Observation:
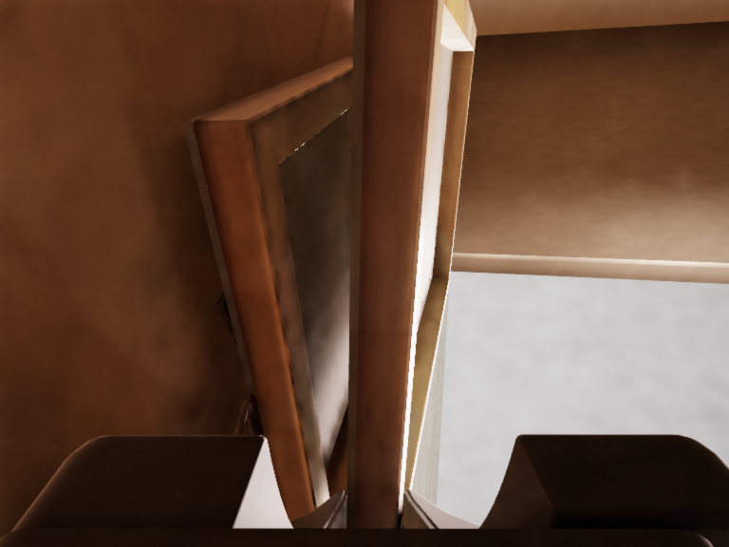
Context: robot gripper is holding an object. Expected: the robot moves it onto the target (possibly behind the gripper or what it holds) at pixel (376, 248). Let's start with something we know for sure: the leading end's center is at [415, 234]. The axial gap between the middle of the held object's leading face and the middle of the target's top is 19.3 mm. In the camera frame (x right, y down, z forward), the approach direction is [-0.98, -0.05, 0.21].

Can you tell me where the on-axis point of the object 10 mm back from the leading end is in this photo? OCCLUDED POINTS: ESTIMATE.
[438, 236]
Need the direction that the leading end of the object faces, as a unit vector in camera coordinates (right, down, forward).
[-0.97, -0.12, 0.21]
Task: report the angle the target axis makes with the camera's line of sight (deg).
79.2
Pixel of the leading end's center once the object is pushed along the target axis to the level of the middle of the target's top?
[372, 233]
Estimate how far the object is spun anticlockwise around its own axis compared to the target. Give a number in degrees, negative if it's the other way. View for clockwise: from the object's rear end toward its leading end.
-6.2
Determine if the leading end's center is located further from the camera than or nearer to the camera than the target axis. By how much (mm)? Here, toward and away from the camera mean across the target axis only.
Unclear from this view: somewhere between 20.0 mm nearer and 9.0 mm nearer. A closer look or another angle would help.
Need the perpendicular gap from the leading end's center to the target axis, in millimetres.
13.3
